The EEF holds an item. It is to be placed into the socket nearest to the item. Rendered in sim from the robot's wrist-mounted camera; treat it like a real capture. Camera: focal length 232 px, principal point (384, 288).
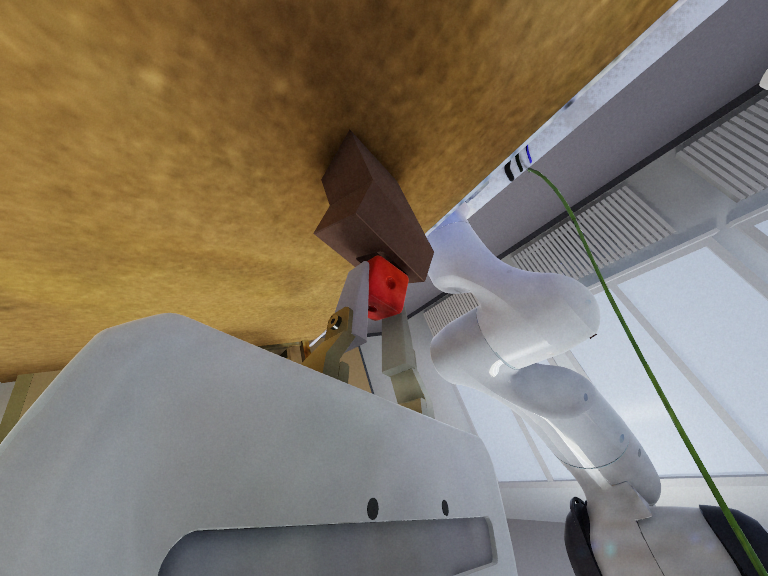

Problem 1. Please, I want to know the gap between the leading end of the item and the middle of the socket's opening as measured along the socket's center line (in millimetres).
8.2 mm
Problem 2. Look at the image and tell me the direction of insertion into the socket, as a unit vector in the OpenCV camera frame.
[0.33, -0.85, 0.40]
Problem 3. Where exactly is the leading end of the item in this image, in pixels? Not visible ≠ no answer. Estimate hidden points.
(381, 272)
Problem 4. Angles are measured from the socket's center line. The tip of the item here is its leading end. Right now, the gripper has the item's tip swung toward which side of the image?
Left
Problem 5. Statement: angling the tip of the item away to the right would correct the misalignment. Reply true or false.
true
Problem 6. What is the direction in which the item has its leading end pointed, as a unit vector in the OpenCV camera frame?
[0.22, -0.82, 0.53]
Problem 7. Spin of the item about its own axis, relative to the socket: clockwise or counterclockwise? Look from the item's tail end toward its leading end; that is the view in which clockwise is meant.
counterclockwise
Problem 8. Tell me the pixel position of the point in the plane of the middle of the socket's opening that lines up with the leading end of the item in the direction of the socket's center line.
(384, 264)
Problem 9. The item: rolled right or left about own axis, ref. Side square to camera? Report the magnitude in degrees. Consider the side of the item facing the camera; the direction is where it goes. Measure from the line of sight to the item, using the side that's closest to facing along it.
right, 30.6 deg
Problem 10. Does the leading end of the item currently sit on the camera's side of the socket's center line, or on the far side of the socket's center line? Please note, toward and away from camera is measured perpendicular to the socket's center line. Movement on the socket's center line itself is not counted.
camera's side
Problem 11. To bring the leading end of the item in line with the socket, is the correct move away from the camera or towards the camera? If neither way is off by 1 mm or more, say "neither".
away
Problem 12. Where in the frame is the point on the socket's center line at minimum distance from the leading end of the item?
(378, 275)
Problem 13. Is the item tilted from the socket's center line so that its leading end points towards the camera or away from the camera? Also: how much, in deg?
away, 8.8 deg
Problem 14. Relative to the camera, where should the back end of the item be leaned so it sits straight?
Away from the camera
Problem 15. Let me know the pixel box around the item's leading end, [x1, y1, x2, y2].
[353, 252, 410, 288]
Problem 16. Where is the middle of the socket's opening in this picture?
(381, 266)
